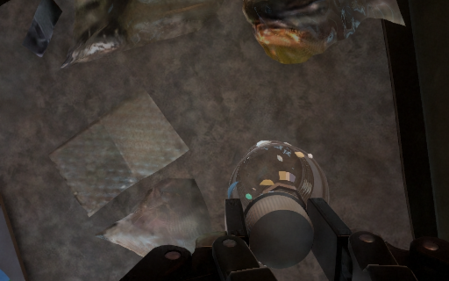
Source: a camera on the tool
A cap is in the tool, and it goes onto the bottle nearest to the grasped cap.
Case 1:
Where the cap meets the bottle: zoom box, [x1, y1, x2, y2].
[230, 140, 340, 250]
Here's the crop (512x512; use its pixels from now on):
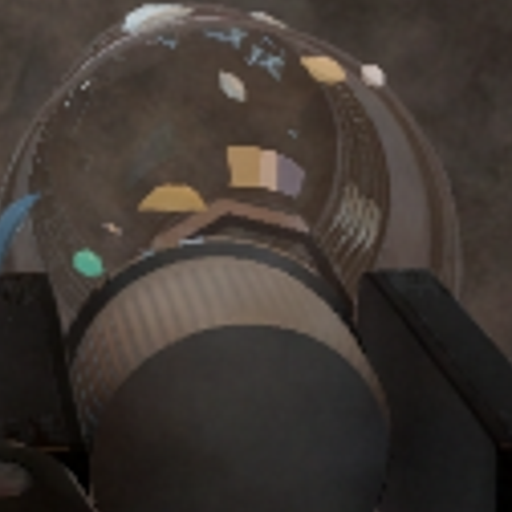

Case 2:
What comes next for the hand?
Tilt the cap's tail end 8° to the left and 12° toward the top of the picture, pivoting on its leading end. Shift the cap 5 mm to the right and 1 mm toward the top of the picture. Then push it straight on.

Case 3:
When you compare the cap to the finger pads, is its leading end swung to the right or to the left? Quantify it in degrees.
0°
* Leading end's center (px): (208, 383)
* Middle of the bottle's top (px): (244, 321)
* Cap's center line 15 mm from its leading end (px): (238, 459)
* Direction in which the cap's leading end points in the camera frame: [-0.05, -0.23, 0.97]
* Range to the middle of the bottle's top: 19.5 cm
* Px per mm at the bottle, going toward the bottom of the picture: 8.9
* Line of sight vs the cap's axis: 28°

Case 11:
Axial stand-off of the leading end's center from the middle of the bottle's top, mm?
Hard to tell when looking along the axis: roughly 7 to 28 mm. A side view would help.
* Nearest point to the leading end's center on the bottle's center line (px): (260, 373)
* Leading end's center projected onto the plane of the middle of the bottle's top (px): (199, 330)
